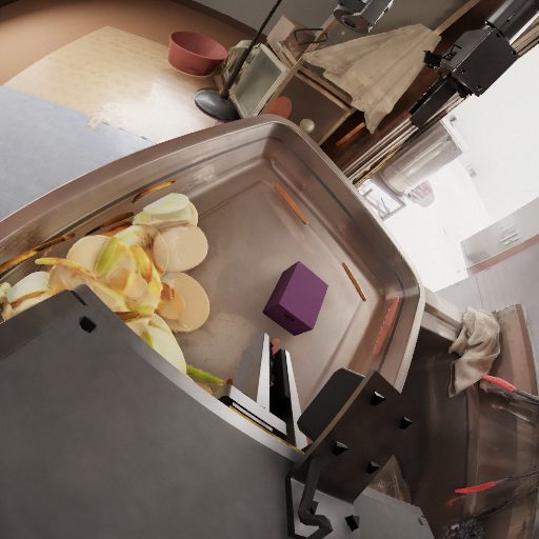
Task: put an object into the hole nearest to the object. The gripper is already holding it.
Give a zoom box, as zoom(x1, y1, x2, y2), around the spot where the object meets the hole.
zoom(220, 270, 330, 380)
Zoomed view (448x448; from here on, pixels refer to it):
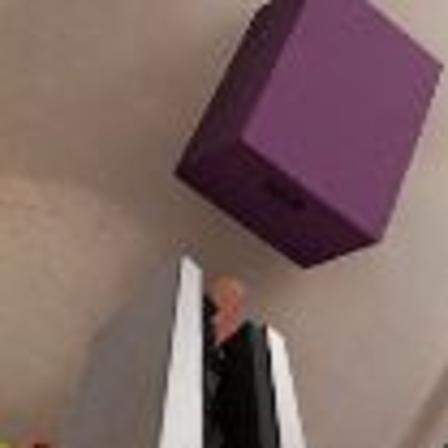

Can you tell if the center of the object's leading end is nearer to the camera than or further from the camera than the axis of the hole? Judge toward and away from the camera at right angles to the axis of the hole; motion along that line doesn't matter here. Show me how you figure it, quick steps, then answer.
Leading end at (235, 280), hole at (282, 195)
Gap along the axis ≈ 21.8 mm
Pushed straight in, it lands at (281, 178)
Its miss has a component of 14.8 px nearer to the camera
Scale that way ≈ 2.96 px/mm
Offset = 14.8 / 2.96 = 5.0 mm
Answer: nearer

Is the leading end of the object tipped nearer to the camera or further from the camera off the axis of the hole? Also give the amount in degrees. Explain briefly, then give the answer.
Leading end at (235, 280)
10 mm back along its center line: (209, 329)
If it were straight, that would be at (212, 331)
The difference has a component of 0.0 px further from the camera
At about 2.47 px/mm, that's 0.0 / 2.47 = 0.0 mm
Its back end leans asin(0.0 / 10) = 0° that way
Answer: 0 deg
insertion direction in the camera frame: [0.38, -0.69, 0.62]
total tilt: 3 deg
